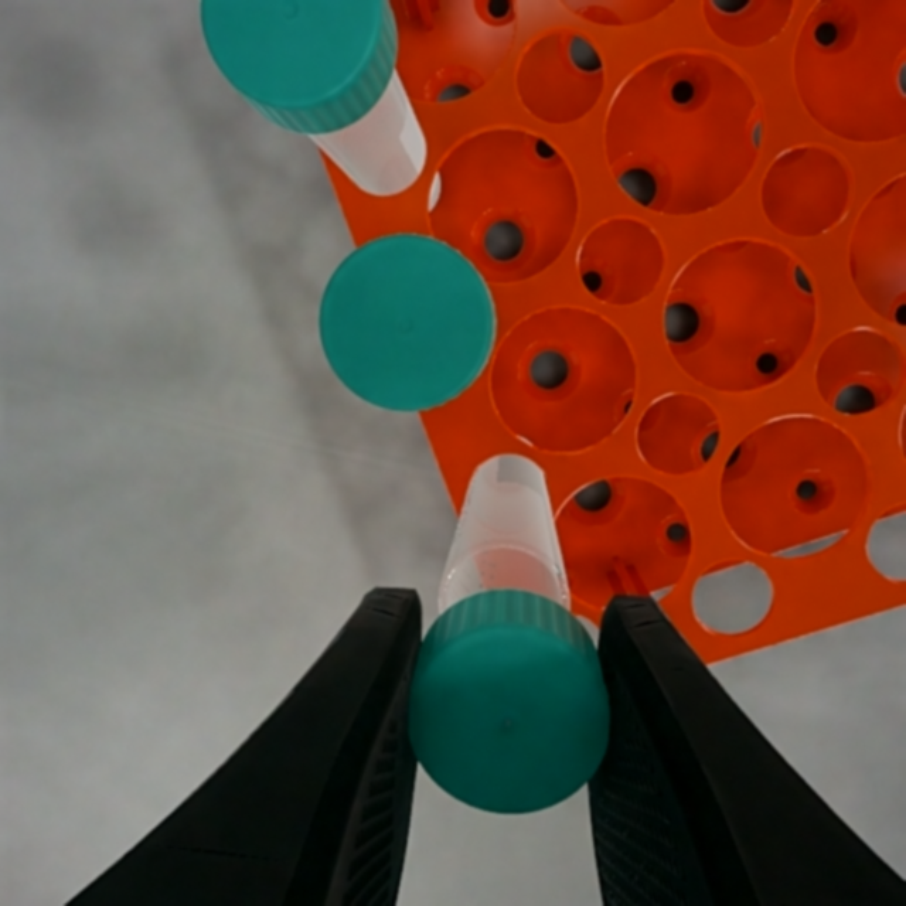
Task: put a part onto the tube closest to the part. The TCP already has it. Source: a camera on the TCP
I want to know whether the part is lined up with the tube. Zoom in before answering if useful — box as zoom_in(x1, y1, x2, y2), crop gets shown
zoom_in(310, 490, 720, 900)
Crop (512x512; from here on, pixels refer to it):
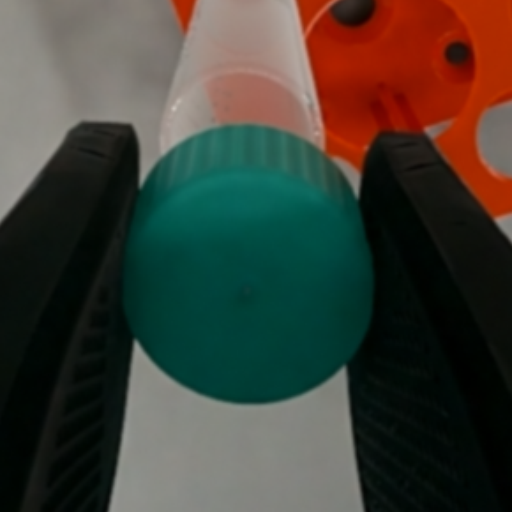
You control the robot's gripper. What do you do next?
Shift the part 0.6 mm left and 5.7 mm closer to the camera. Then slide it straight on.
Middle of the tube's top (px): (241, 141)
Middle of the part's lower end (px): (246, 232)
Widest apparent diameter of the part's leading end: 233 px
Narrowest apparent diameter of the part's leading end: 215 px
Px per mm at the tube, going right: 9.9
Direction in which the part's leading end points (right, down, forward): [0.08, -0.16, 0.98]
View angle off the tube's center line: 21°
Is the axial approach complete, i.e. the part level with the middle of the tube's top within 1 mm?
No
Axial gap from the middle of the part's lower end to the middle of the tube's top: 8.4 mm
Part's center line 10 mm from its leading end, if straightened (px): (246, 288)
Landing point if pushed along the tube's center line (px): (246, 194)
